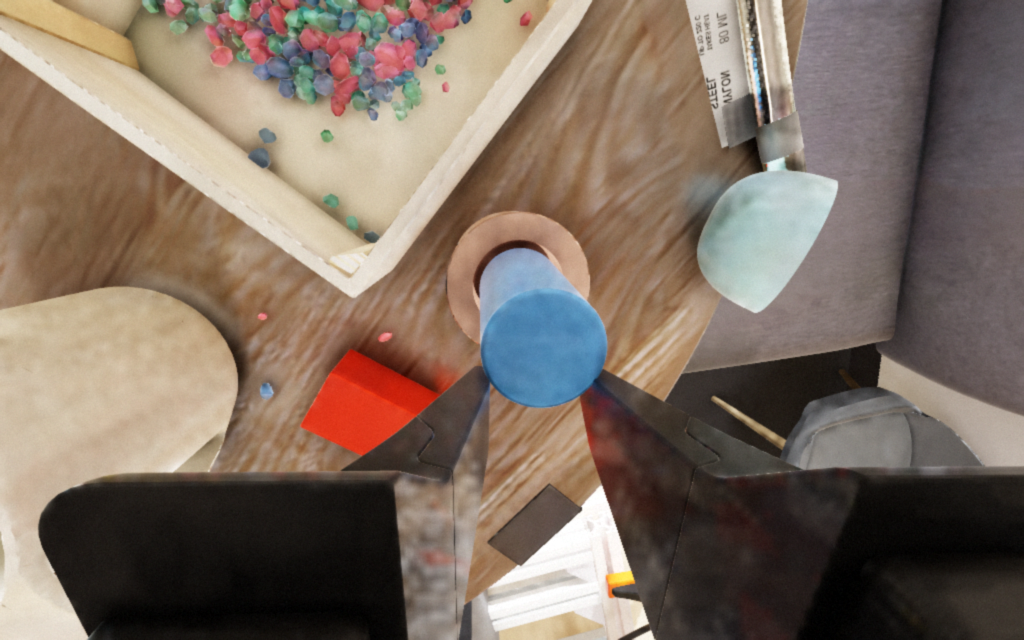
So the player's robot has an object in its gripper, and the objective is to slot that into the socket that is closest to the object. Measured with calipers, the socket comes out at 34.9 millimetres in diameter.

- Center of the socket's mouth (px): (519, 287)
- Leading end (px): (519, 288)
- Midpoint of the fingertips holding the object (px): (528, 384)
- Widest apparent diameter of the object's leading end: 80 px
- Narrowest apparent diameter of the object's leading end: 77 px
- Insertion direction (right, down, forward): [-0.09, -0.26, 0.96]
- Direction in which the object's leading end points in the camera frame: [-0.08, -0.31, 0.95]
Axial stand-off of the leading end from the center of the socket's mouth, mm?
Unclear when looking along the axis: probably 0 to 13 mm. A look from the side would help.
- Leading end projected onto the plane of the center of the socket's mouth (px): (518, 285)
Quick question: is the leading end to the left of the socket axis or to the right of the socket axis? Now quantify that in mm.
Left, 0.2 mm
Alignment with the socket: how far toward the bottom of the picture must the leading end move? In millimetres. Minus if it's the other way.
0.4
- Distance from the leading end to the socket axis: 0.4 mm
